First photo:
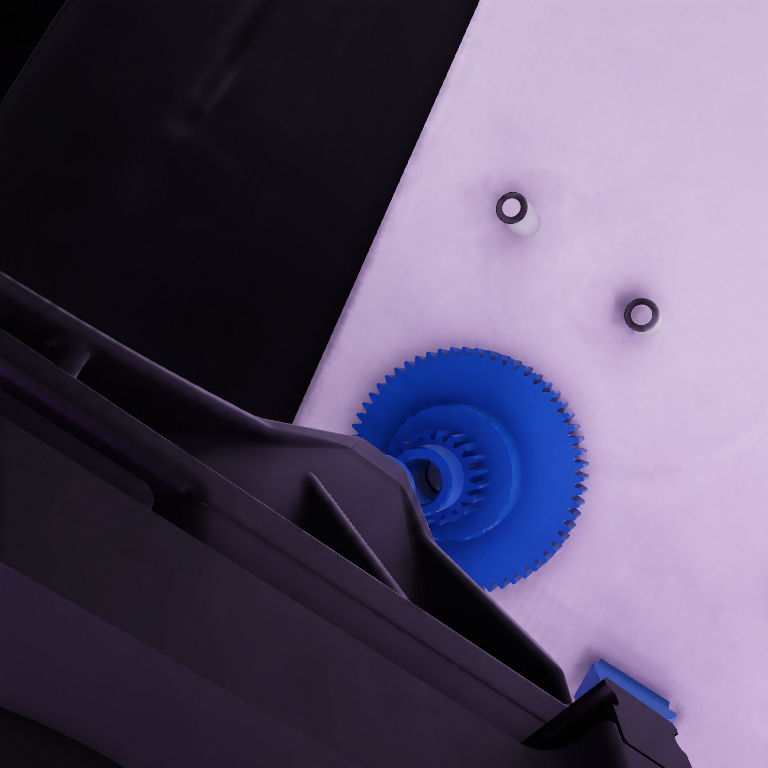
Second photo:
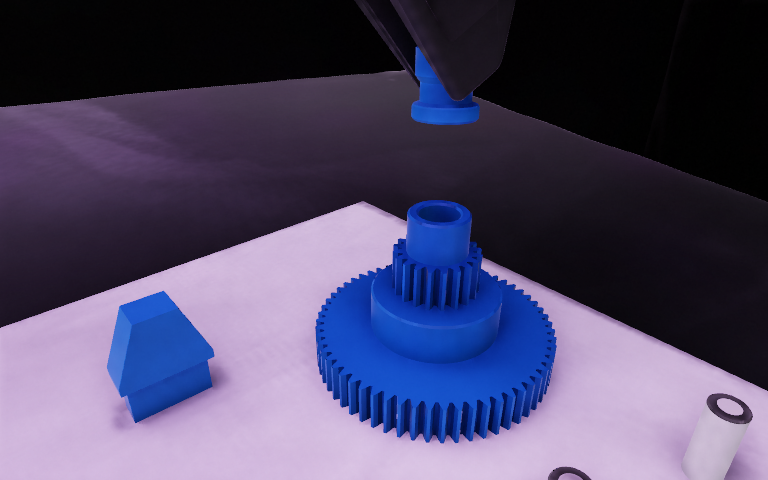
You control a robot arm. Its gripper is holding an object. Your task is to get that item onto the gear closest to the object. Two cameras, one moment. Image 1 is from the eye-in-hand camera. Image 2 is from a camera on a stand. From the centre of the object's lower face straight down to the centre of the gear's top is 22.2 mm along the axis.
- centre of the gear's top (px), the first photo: (418, 481)
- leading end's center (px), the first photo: (382, 491)
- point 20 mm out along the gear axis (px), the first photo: (386, 489)
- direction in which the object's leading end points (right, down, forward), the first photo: [0.43, -0.01, 0.90]
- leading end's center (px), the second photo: (444, 119)
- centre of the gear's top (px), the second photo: (439, 212)
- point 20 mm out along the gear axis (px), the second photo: (444, 129)
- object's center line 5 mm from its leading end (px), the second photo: (445, 95)
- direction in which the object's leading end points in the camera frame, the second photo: [-0.01, 0.92, 0.38]
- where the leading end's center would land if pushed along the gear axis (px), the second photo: (438, 212)
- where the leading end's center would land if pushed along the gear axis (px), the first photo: (418, 482)
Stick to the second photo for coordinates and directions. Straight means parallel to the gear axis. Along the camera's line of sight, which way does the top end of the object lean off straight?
Away from the camera
